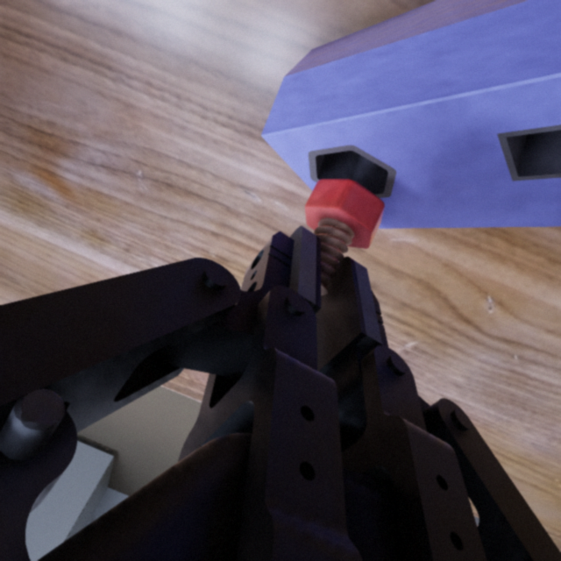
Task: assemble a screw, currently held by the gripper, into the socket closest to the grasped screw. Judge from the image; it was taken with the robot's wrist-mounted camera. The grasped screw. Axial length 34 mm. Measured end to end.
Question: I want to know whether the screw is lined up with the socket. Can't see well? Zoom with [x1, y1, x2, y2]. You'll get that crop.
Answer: [280, 120, 450, 290]
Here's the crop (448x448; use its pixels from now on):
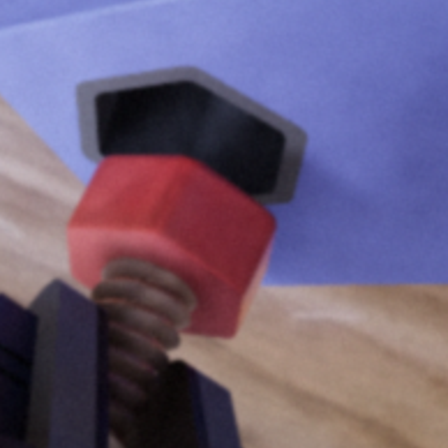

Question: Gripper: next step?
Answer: Tilt the screw's tail end 8° to the right, pivoting on its leading end. Shift the screw 3 mm to the left. Then slide it straight in.

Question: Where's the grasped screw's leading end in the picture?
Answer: [190, 204]

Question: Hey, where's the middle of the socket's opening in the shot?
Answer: [187, 145]

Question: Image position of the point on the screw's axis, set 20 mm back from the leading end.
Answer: [123, 342]

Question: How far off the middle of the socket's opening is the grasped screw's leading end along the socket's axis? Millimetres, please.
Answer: 8 mm

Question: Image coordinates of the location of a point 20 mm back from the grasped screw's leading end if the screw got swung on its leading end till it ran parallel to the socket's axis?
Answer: [145, 350]

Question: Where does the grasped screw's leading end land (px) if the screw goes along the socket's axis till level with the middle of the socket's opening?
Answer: [207, 151]
